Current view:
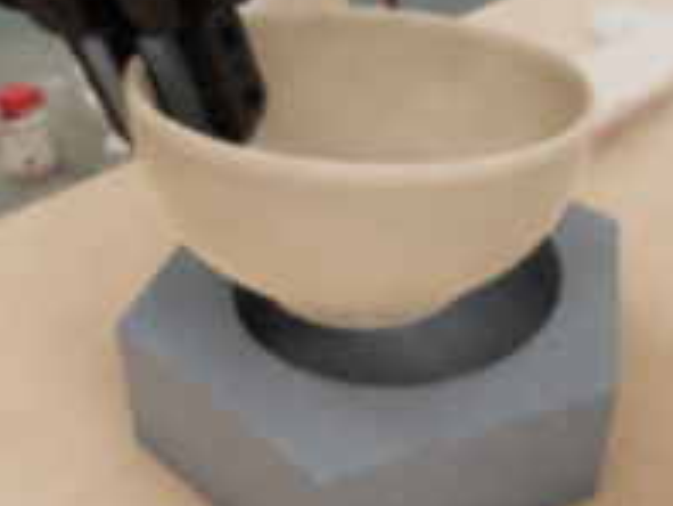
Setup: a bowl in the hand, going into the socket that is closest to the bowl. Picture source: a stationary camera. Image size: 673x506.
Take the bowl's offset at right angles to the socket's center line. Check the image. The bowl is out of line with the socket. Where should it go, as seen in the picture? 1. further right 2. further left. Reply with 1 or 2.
1
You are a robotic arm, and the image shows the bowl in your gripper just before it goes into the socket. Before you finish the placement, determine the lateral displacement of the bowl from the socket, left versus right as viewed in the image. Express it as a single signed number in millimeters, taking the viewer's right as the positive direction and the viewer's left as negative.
-8.7 mm
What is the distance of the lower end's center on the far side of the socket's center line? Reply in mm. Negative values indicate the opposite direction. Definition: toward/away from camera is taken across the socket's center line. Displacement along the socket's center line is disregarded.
-4.4
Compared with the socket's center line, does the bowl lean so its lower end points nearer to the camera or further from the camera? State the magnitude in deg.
6° nearer
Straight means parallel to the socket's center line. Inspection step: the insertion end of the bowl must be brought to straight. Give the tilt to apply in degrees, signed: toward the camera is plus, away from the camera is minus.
-6°
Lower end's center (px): x=369, y=267
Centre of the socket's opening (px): x=404, y=263
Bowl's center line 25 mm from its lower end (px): x=374, y=178
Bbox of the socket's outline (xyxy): [231, 176, 562, 385]
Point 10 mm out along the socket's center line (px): x=406, y=232
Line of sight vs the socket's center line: 51°
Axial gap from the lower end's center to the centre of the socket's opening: 2.6 mm
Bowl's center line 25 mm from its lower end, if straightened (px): x=370, y=184
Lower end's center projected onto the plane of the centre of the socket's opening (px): x=369, y=275
